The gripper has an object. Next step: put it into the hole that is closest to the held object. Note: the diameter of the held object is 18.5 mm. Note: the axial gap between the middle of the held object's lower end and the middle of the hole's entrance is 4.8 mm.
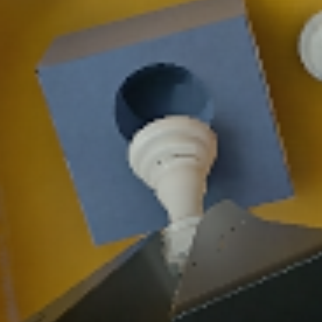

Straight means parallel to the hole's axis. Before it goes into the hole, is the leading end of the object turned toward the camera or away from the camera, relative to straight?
toward
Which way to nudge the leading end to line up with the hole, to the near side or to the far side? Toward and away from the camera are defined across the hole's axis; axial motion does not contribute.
near side
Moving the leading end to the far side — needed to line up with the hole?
no
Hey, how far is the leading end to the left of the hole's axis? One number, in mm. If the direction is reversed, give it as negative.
-2.5
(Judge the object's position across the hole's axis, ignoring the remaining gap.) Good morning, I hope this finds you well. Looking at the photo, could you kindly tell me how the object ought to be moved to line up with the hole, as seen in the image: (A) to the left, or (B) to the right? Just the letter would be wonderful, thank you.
A
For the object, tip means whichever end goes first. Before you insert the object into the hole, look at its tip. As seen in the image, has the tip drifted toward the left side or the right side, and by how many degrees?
The left side, 14 degrees
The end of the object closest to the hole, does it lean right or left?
It leans left.
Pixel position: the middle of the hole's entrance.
(163, 110)
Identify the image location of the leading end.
(171, 144)
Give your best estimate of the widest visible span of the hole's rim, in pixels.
99 px
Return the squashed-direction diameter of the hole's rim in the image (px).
92 px
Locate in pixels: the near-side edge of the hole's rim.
(168, 63)
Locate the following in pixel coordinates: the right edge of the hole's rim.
(212, 115)
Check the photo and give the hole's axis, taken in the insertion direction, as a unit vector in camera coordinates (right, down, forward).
[0.00, -0.22, 0.98]
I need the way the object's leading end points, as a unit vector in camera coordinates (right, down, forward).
[-0.19, -0.60, 0.78]
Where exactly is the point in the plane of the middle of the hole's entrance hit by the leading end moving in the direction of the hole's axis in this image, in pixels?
(172, 135)
